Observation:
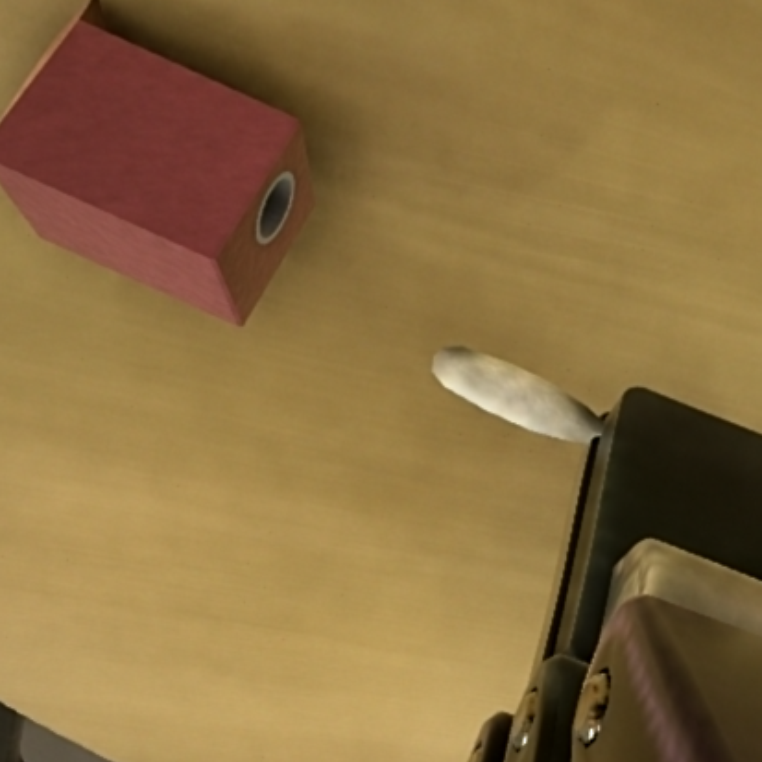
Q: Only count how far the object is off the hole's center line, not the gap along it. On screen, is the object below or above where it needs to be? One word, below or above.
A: below
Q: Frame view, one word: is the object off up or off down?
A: down
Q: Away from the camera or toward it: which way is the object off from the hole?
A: toward
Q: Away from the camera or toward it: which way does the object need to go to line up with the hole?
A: away
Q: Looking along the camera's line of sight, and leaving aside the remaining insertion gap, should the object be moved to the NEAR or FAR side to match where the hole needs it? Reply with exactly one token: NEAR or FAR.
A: FAR
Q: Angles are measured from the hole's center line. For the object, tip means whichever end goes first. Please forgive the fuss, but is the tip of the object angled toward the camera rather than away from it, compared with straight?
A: Yes
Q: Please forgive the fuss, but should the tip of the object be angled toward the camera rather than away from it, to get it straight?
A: No
